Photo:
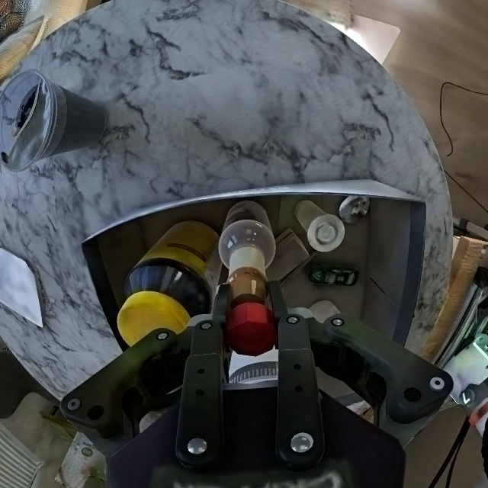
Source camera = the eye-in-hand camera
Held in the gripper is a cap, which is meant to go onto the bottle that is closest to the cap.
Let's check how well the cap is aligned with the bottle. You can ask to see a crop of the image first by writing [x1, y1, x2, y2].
[200, 260, 300, 360]
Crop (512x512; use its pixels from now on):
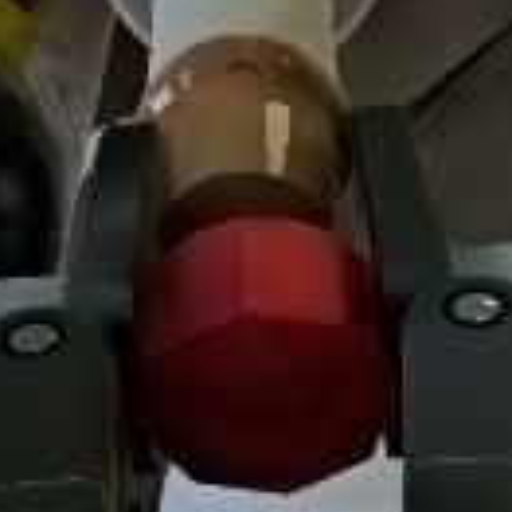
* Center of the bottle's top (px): [243, 244]
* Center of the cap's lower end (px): [262, 311]
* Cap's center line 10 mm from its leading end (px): [264, 378]
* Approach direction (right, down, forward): [0.01, -0.36, 0.93]
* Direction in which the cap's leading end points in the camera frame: [0.01, -0.37, 0.93]
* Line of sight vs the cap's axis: 39°
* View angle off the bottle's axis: 36°
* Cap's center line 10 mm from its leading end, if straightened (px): [264, 377]
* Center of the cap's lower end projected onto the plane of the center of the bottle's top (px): [261, 263]
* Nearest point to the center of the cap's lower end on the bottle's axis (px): [243, 292]
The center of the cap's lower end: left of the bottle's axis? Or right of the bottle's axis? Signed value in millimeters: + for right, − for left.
1.9
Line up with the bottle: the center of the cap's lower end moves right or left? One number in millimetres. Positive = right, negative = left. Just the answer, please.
-1.9
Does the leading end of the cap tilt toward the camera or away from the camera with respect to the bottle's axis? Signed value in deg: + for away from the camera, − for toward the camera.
-1
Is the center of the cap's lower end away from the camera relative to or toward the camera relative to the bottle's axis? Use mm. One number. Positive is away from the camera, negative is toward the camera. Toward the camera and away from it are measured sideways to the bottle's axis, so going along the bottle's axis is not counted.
2.5
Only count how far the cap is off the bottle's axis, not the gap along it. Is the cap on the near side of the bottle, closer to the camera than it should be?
No
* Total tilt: 1°
